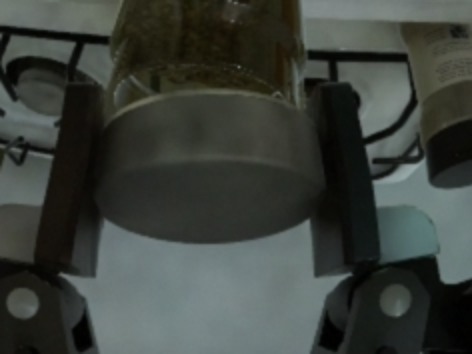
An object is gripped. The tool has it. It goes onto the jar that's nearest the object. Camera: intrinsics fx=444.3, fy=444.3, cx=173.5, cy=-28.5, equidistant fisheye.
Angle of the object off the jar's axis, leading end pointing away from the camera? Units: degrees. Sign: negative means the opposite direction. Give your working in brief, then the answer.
Leading end at (208, 152)
10 mm back along its center line: (208, 195)
If it were straight, that would be at (203, 197)
The difference has a component of 1.5 px closer to the camera
At about 1.52 px/mm, that's 1.5 / 1.52 = 1.0 mm
Its rear end leans asin(1.0 / 10) = 6° that way, so its leading end points farther from the camera
Final answer: +6
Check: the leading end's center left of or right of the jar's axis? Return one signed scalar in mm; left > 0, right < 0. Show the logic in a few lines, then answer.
Leading end at (208, 152), jar at (200, 115)
Gap along the axis ≈ 5.6 mm
Pushed straight on, it lands at (211, 128)
Its miss has a component of 12.2 px right
Scale that way ≈ 4.85 px/mm
Offset = 12.2 / 4.85 = 2.5 mm
Final answer: -2.5
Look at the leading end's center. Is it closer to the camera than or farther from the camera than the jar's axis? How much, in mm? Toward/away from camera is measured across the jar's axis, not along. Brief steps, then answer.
Leading end at (208, 152), jar at (200, 115)
Gap along the axis ≈ 5.6 mm
Pushed straight on, it lands at (211, 128)
Its miss has a component of 11.4 px farther from the camera
Scale that way ≈ 2.18 px/mm
Offset = 11.4 / 2.18 = 5.2 mm
Final answer: Farther, 5.2 mm
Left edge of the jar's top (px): (105, 103)
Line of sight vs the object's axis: 61 deg
